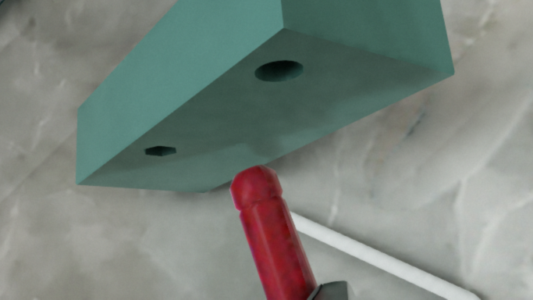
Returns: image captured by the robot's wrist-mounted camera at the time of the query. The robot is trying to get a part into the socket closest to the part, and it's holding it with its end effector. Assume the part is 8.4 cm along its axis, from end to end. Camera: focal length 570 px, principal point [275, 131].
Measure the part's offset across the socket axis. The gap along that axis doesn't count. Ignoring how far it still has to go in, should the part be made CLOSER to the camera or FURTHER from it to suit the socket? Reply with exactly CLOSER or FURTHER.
FURTHER

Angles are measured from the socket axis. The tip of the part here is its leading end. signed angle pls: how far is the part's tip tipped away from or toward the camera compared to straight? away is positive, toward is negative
-3°

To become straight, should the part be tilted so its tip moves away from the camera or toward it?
It should be tilted so its tip moves away from the camera.

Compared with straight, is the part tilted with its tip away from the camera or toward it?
It's tilted with its tip toward the camera.

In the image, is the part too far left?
Yes

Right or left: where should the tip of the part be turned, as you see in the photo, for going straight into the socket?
right
